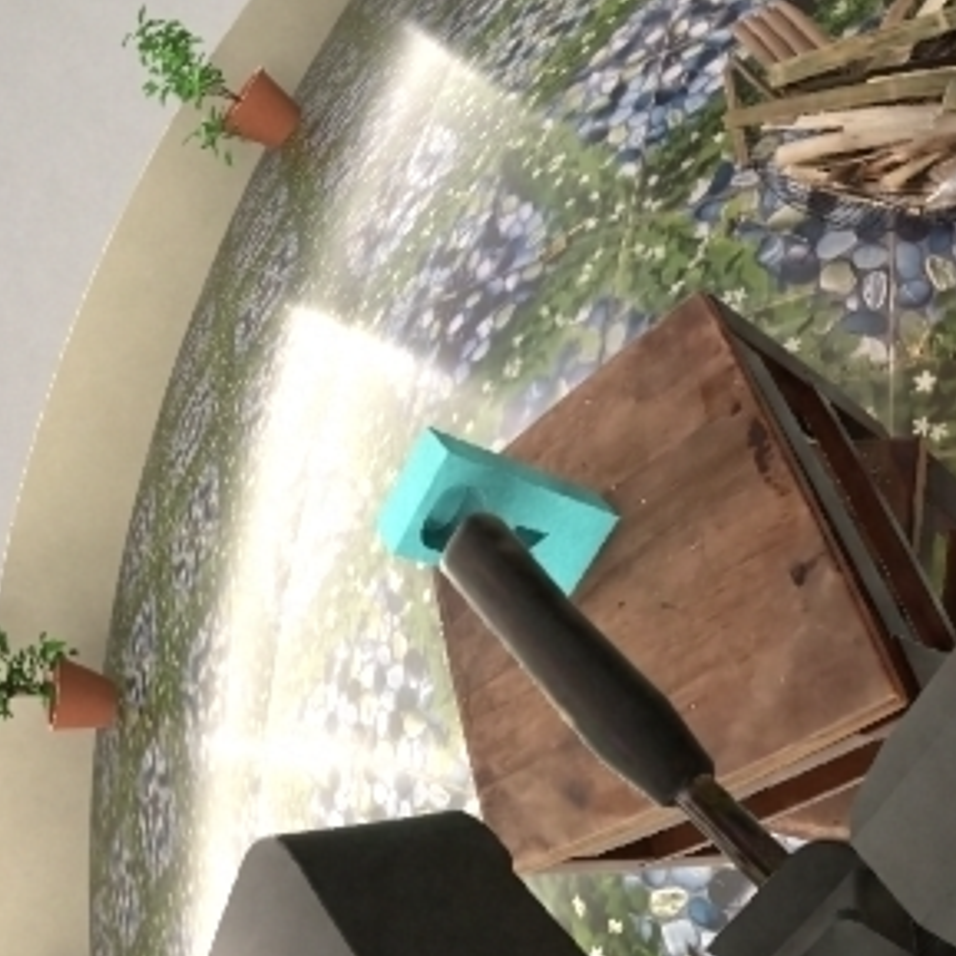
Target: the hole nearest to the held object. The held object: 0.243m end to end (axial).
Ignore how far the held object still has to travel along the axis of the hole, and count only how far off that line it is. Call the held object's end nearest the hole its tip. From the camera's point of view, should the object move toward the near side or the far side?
Toward the far side.
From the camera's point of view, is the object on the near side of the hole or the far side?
The near side.
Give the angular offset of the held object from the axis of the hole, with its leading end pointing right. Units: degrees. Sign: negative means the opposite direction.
-2
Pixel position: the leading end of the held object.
(470, 542)
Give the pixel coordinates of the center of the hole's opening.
(453, 519)
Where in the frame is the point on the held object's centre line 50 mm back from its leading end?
(539, 624)
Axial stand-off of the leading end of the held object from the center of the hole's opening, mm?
23.9 mm
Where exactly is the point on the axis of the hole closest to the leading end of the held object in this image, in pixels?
(478, 551)
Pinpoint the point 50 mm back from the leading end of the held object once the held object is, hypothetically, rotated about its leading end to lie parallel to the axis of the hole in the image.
(534, 625)
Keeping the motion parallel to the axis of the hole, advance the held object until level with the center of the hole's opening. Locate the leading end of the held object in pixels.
(446, 510)
